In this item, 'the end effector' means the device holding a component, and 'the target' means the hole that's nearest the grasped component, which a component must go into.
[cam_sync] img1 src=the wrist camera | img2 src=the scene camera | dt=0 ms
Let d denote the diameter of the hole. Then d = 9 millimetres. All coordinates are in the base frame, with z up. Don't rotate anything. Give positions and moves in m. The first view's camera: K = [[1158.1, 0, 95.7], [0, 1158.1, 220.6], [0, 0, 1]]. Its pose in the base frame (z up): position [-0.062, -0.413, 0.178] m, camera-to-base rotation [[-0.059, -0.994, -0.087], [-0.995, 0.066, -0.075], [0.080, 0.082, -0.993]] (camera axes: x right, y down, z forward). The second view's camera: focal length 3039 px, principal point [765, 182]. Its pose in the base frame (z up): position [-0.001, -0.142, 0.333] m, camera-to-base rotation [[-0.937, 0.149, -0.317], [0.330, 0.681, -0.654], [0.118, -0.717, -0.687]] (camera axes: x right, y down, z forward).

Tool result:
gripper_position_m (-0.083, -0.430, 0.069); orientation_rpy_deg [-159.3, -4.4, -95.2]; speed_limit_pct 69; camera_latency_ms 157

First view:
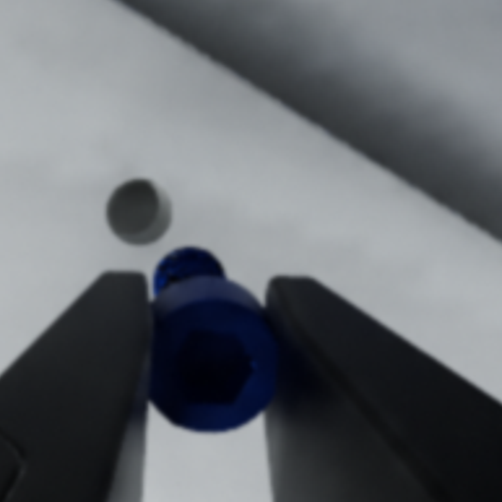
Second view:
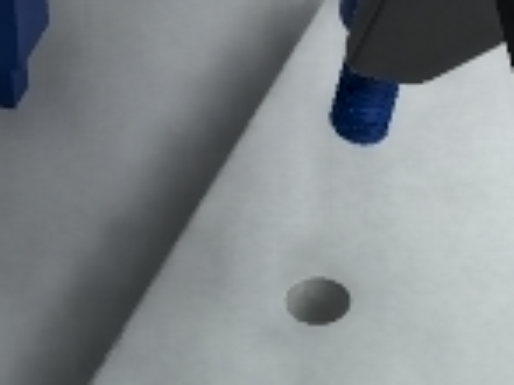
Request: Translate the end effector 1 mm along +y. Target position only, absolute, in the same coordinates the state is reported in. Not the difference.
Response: (-0.083, -0.429, 0.069)

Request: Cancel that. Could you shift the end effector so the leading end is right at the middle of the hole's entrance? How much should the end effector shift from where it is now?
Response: (0.005, 0.001, -0.032)
